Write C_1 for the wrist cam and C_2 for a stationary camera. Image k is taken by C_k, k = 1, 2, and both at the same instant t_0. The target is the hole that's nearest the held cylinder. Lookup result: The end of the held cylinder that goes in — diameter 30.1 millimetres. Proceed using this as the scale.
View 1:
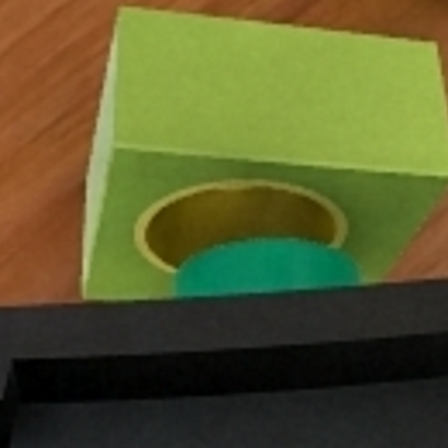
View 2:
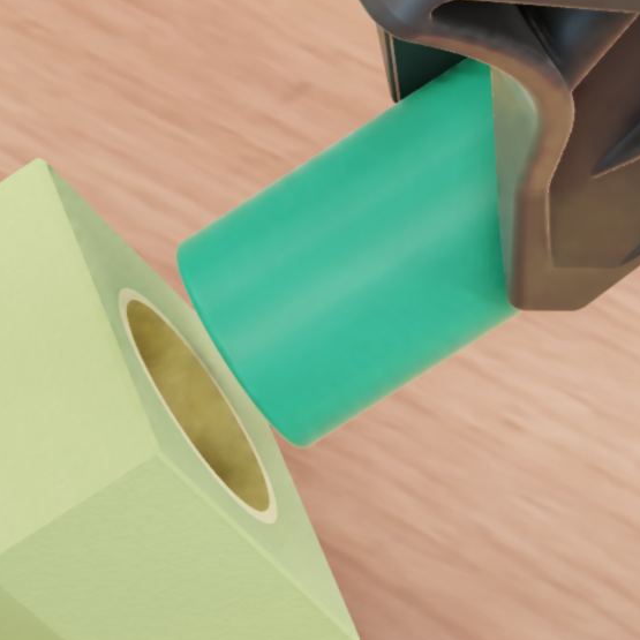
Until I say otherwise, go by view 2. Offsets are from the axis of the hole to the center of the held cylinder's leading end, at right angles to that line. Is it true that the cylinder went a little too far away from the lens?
Yes
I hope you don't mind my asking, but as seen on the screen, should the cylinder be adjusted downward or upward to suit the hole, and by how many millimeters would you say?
Downward, 3 mm
